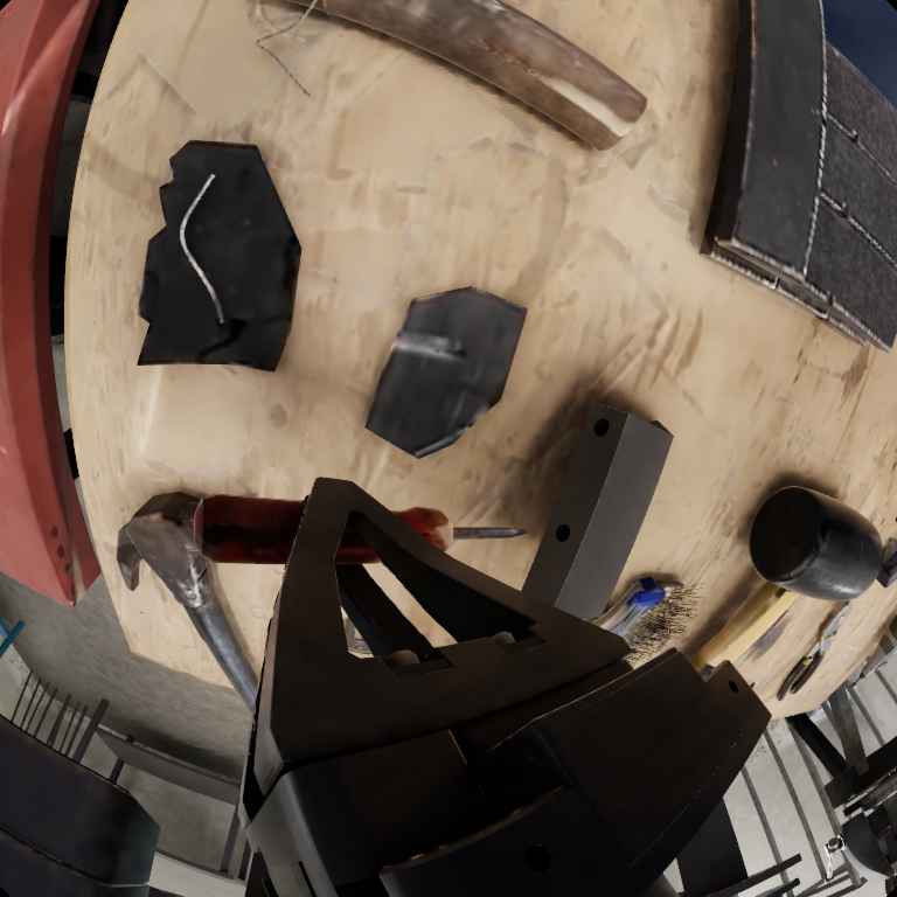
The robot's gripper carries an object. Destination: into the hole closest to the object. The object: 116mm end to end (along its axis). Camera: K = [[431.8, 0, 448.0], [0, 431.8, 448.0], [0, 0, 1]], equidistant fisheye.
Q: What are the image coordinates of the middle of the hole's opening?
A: x=562, y=533
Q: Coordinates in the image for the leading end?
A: x=525, y=531
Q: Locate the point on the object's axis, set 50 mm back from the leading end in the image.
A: x=417, y=533
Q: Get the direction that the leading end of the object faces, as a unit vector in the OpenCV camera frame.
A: [0.79, 0.11, 0.60]
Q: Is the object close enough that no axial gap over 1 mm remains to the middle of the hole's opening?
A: no
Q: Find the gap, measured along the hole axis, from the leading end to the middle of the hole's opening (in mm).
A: 13.8 mm
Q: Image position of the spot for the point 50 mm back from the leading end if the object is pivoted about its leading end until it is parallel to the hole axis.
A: x=415, y=520
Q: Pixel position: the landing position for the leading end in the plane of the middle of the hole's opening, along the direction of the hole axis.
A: x=548, y=533
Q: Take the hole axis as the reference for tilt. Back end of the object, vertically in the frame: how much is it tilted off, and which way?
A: 5°, down
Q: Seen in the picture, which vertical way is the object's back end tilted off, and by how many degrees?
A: Down, 5°
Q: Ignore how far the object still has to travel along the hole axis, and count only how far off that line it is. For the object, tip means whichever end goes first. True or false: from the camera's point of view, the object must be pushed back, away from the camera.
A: False
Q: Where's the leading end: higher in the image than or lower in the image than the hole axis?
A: lower
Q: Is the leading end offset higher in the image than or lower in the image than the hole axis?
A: lower
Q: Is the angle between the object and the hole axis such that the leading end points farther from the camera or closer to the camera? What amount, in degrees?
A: farther, 2°
